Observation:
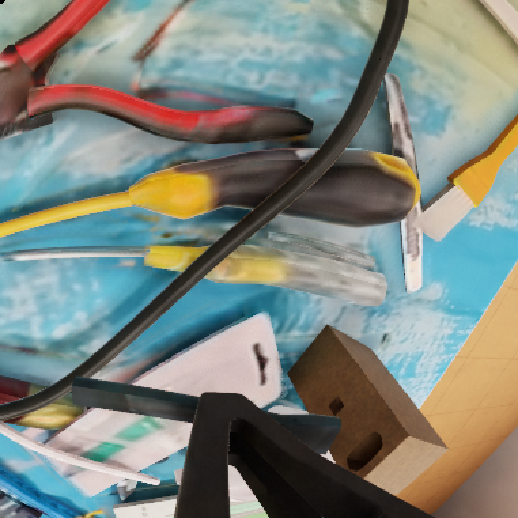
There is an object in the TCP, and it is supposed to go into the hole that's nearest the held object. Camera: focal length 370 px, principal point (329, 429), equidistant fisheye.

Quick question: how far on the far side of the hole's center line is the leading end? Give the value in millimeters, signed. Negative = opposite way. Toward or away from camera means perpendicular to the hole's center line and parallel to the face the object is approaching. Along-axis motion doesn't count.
-2
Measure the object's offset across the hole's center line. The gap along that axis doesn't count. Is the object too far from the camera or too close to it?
Too close to the camera, by 2 mm.
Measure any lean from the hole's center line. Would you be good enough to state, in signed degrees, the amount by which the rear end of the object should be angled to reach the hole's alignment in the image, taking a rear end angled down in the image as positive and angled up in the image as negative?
-4°
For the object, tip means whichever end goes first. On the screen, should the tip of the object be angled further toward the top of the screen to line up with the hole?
No
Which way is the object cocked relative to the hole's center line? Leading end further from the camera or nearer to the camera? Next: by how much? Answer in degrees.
Nearer, 19°
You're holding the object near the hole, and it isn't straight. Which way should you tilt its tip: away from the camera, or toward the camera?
away
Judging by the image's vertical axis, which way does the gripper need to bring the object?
Down
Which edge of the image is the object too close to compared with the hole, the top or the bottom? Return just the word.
top
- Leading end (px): (332, 436)
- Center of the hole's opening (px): (364, 452)
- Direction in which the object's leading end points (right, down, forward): [0.87, 0.15, 0.47]
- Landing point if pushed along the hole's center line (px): (370, 445)
